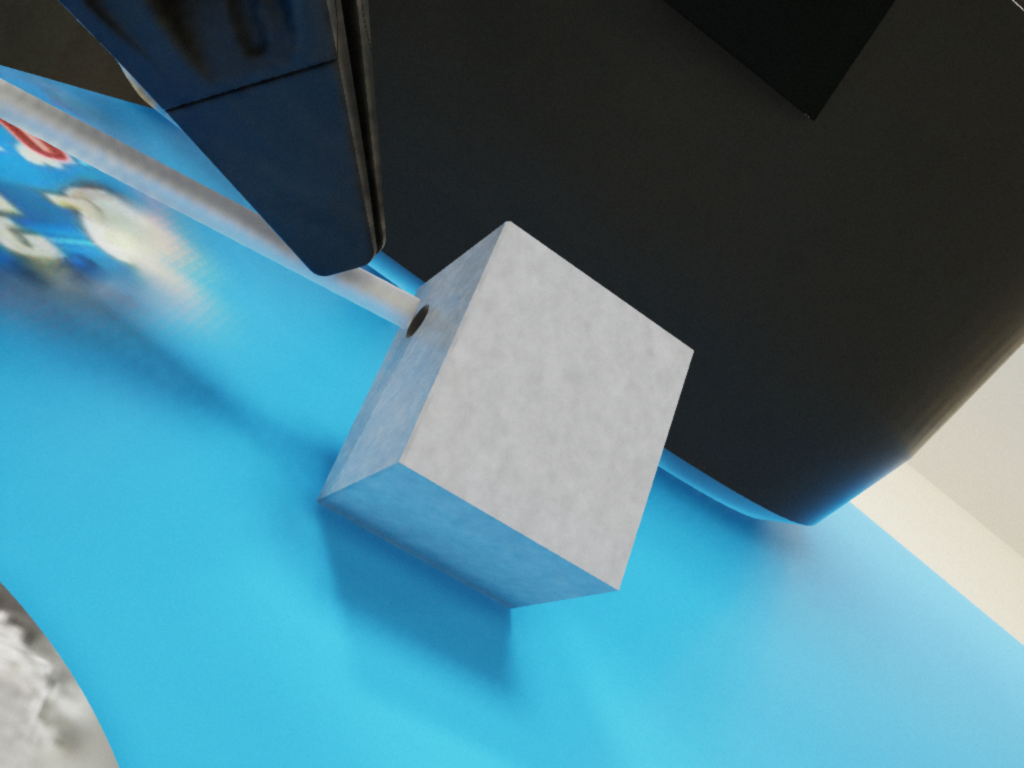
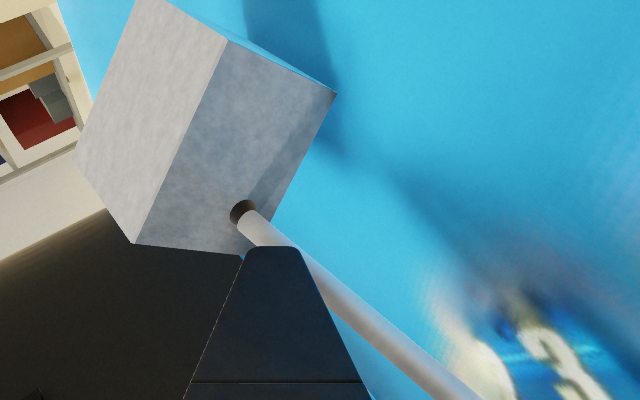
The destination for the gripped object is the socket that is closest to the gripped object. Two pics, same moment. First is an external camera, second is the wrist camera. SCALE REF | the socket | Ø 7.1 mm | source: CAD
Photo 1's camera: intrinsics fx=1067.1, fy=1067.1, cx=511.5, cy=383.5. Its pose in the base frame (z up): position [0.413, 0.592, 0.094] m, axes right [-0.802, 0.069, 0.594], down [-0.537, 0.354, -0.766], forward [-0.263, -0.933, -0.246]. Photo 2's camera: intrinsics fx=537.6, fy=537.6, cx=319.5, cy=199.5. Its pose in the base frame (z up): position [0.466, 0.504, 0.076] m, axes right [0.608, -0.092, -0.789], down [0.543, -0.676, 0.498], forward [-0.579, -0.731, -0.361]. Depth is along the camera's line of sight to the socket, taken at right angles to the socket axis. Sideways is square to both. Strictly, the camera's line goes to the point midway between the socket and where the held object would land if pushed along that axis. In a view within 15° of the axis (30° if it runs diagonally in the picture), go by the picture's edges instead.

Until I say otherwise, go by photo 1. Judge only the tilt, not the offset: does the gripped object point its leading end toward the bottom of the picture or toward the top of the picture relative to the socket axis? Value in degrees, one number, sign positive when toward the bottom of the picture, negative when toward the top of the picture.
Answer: -5
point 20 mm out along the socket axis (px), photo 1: (320, 258)
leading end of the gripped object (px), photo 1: (413, 314)
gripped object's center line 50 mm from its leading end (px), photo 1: (154, 178)
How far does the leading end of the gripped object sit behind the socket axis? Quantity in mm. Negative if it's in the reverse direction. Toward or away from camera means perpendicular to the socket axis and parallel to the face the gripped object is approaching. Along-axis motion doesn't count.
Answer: +2
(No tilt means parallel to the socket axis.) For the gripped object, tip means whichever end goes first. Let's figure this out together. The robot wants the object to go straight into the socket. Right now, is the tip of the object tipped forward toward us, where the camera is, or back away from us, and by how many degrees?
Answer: Forward toward us, 13 degrees.
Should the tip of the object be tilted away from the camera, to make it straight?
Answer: Yes
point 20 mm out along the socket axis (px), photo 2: (290, 260)
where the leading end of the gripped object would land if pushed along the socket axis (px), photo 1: (417, 317)
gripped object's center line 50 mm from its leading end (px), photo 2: (414, 362)
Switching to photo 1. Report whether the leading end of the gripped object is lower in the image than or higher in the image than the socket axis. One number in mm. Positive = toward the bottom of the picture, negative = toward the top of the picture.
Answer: -1
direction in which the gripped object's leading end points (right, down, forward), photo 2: [-0.72, -0.55, 0.43]
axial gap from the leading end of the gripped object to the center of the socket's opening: 1 mm
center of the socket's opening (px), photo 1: (417, 321)
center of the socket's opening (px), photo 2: (242, 212)
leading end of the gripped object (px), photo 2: (245, 219)
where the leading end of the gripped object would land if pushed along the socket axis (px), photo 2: (244, 217)
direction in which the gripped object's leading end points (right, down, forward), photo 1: [0.88, 0.46, 0.11]
